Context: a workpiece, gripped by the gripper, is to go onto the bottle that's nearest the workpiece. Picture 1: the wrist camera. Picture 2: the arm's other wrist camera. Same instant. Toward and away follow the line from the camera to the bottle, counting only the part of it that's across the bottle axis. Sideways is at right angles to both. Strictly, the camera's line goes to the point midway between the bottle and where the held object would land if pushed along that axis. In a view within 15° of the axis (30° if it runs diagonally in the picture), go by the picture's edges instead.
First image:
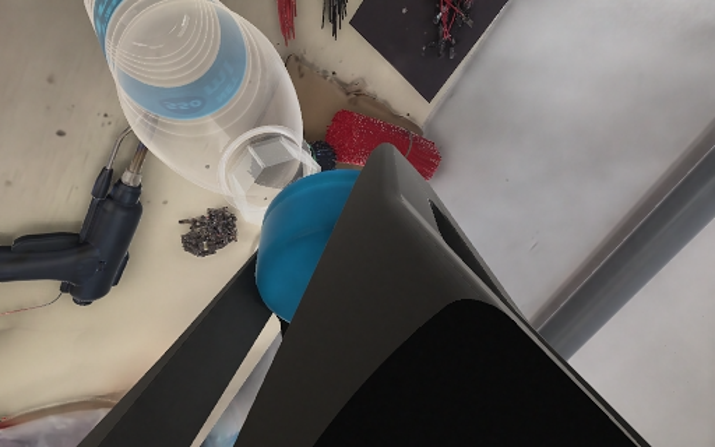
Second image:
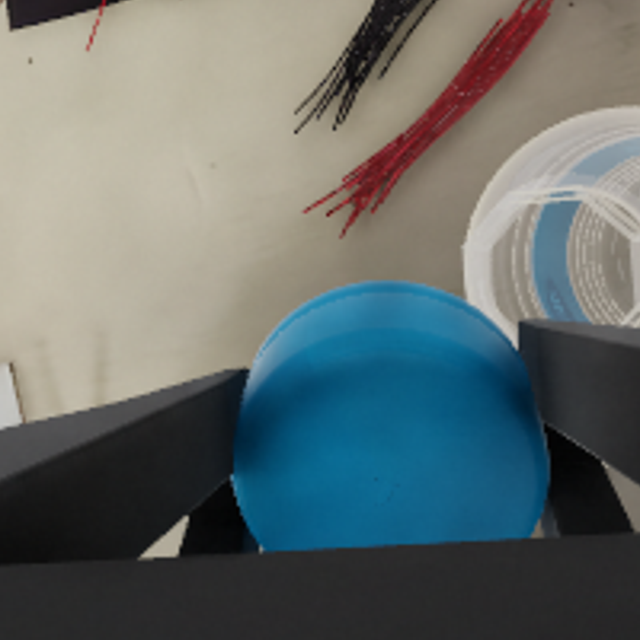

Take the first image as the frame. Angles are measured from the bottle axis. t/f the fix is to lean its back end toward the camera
false
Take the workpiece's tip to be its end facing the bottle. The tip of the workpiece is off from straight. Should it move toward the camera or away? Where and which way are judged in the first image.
toward
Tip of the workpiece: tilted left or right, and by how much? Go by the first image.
Right by 25°
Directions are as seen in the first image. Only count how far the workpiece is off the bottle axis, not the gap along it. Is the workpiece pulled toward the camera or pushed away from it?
pulled
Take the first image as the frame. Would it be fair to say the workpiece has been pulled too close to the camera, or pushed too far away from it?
pulled
